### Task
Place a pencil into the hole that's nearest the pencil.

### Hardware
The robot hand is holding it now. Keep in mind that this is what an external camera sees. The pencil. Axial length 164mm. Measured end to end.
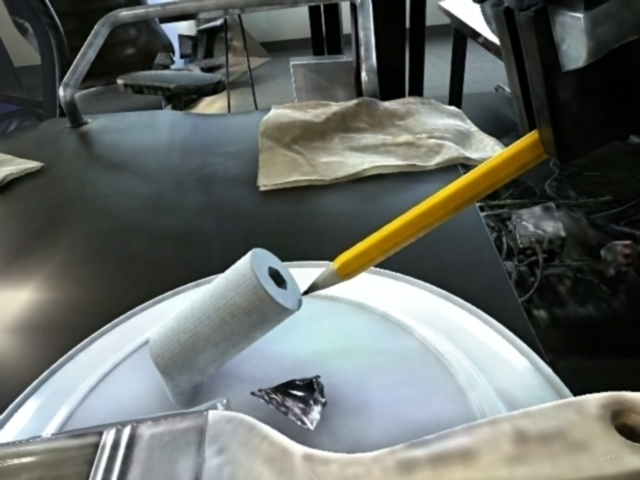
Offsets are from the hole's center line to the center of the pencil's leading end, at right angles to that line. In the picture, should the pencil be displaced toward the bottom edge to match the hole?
No

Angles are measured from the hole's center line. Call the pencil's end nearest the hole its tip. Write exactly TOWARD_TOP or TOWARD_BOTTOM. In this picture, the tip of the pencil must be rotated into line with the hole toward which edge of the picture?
TOWARD_BOTTOM

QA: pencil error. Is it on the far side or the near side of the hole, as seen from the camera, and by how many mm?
Far side, 5 mm

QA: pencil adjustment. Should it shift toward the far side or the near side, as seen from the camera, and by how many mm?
Near side, 5 mm

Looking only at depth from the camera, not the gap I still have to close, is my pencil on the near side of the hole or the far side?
It's on the far side.

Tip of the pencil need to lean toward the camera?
No

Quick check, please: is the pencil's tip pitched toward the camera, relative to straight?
Yes
